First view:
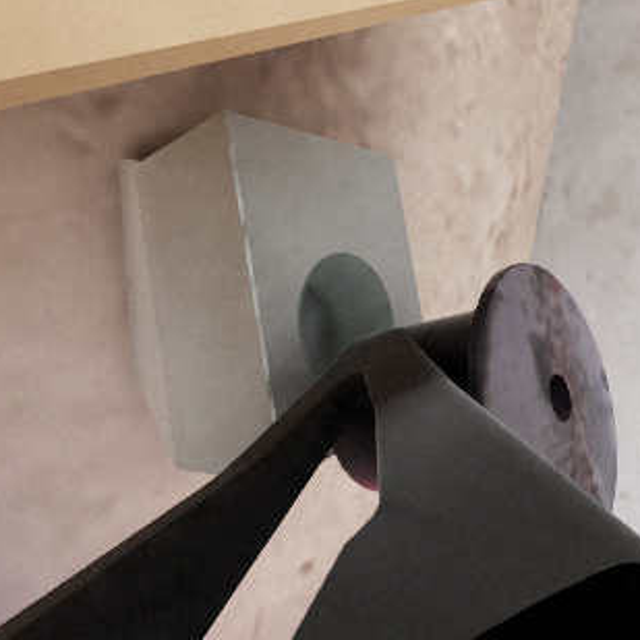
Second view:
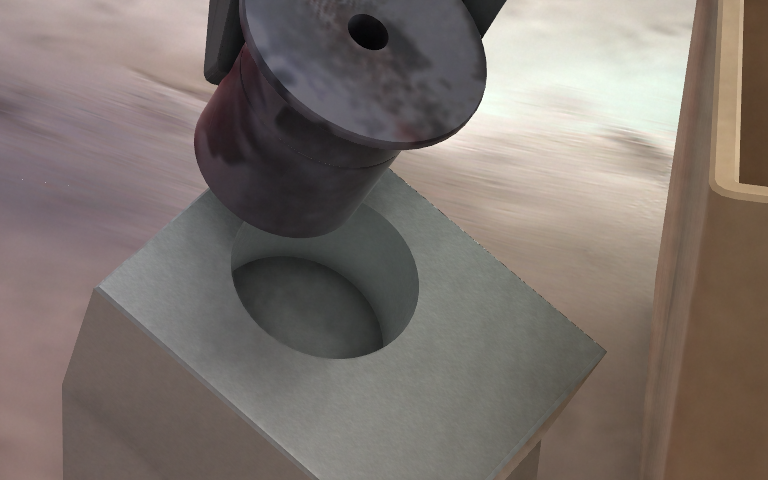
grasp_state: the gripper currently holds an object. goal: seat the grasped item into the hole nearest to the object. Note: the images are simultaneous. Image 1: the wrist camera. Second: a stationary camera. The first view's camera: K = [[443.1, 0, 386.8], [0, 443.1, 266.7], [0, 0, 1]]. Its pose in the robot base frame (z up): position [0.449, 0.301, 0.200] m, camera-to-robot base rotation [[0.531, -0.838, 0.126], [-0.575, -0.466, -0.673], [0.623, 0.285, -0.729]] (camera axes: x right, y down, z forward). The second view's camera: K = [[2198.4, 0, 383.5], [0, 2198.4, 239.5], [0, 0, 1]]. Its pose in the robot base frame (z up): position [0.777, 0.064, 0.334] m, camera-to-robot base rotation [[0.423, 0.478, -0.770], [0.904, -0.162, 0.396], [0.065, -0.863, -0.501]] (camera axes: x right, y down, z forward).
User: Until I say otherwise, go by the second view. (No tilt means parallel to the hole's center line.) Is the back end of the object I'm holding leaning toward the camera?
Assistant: No.
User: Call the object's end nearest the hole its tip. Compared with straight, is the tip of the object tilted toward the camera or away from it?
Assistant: The tip is tilted 5° toward the camera.
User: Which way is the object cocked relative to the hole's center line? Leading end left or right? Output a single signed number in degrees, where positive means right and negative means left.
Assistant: -7
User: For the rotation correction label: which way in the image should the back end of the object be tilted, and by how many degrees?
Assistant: Left, 7°
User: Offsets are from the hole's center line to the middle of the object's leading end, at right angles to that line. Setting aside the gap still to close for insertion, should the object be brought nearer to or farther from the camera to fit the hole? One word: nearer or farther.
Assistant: nearer
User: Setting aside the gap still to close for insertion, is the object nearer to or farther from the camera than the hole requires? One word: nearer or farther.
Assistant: farther
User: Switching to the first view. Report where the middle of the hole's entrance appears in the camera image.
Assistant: (352, 323)
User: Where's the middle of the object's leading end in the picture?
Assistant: (382, 408)
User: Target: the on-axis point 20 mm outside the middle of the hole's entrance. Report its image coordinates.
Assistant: (417, 314)
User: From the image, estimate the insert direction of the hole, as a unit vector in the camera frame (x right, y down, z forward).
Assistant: [-0.81, 0.17, 0.57]
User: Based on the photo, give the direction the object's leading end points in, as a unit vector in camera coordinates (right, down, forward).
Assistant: [-0.71, 0.25, 0.66]
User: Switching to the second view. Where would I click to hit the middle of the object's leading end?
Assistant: (276, 164)
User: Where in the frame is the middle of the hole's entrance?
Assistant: (325, 272)
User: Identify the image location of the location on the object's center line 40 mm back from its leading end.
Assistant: (360, 43)
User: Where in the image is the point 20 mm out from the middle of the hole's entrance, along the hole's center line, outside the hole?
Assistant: (352, 219)
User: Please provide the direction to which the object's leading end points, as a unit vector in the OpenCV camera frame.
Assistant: [-0.41, 0.52, 0.75]
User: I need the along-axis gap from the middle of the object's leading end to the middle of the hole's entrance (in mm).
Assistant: 9 mm
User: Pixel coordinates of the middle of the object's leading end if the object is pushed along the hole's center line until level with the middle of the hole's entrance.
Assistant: (266, 189)
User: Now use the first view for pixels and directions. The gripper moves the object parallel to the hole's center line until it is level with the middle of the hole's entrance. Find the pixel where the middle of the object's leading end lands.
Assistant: (351, 408)
